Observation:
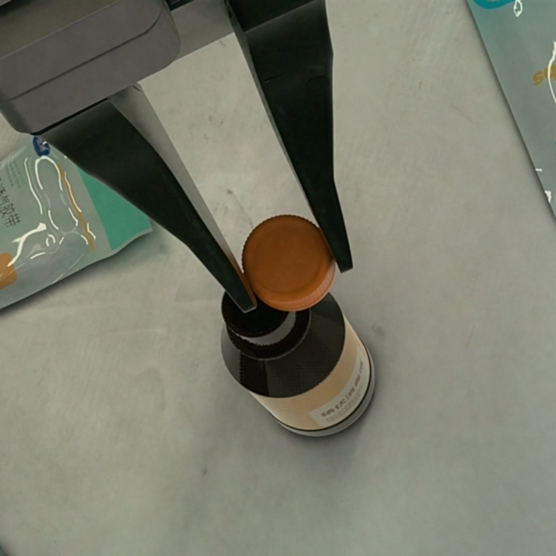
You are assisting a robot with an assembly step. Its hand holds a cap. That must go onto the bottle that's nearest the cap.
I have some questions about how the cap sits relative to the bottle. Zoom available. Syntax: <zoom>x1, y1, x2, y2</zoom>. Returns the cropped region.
<zoom>200, 190, 470, 460</zoom>
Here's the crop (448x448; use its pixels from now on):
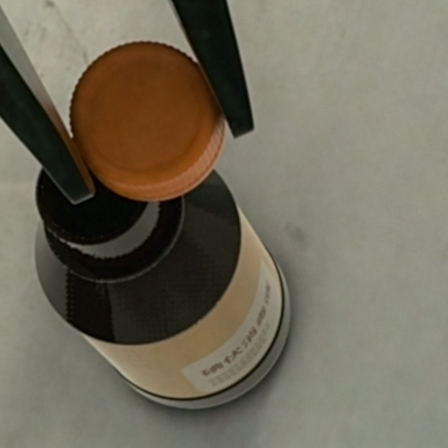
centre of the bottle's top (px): (92,187)
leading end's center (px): (152,128)
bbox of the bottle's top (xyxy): [34, 130, 151, 245]
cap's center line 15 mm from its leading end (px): (142,113)
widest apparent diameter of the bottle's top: 122 px
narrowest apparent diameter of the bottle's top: 110 px
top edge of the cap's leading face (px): (150,55)
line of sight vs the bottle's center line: 25°
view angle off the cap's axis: 13°
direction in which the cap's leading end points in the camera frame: [0.13, 0.18, 0.98]
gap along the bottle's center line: 3.0 mm
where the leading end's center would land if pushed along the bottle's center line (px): (155,133)
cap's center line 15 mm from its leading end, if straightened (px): (133,100)
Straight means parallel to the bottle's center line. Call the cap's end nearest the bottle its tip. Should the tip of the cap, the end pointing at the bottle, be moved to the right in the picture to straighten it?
Yes
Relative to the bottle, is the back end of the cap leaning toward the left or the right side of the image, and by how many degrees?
Toward the right side, 6 degrees
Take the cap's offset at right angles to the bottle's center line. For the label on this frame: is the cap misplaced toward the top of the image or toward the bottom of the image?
Top
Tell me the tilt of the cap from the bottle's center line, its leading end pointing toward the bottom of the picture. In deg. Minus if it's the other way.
-10
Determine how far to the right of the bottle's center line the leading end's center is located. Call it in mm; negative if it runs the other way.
12.9
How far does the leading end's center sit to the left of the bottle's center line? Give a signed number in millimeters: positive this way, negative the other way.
-12.9
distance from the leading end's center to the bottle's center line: 16.5 mm
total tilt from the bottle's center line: 12°
